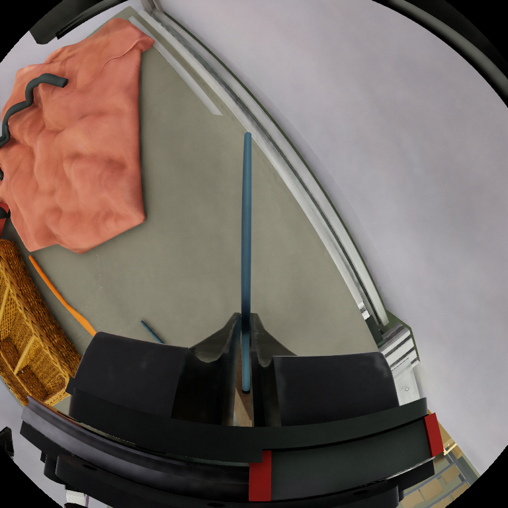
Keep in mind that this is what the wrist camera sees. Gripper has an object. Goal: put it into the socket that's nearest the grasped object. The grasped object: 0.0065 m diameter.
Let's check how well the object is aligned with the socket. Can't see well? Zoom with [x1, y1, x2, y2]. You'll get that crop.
[210, 340, 310, 440]
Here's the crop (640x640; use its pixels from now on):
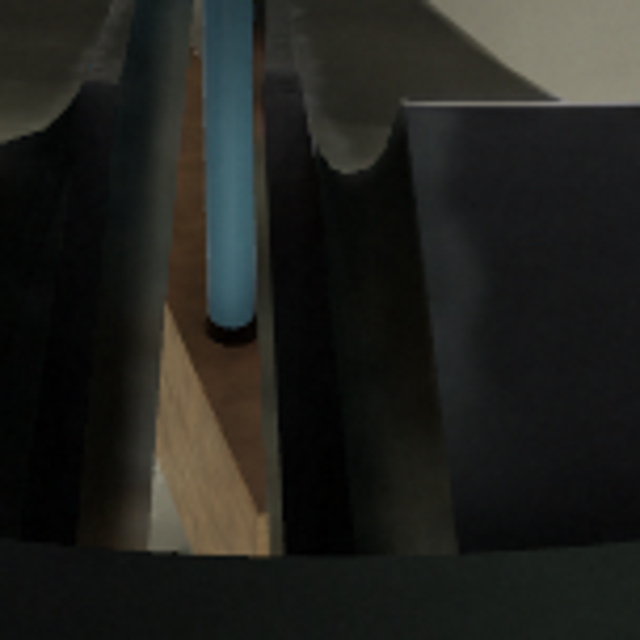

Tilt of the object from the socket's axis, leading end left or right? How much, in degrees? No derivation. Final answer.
0 deg

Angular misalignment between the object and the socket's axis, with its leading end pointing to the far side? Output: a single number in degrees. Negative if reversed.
+11

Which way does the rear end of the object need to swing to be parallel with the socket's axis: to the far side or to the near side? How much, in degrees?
11 deg to the far side

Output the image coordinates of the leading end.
(231, 313)

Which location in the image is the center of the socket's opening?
(232, 326)

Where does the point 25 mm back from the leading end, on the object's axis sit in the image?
(230, 209)

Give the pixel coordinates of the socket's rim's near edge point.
(232, 346)

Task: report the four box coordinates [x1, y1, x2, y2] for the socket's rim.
[203, 307, 262, 346]

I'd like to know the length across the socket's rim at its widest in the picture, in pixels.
59

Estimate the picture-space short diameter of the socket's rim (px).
39

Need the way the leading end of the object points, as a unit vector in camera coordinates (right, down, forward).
[-0.02, 0.94, 0.35]

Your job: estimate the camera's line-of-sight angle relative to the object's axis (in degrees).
34

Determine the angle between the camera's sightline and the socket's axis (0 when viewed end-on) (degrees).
45

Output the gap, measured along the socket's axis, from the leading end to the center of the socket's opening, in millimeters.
2.8

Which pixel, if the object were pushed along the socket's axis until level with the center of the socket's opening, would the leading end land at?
(231, 326)

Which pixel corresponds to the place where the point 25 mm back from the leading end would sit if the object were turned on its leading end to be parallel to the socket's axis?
(232, 183)
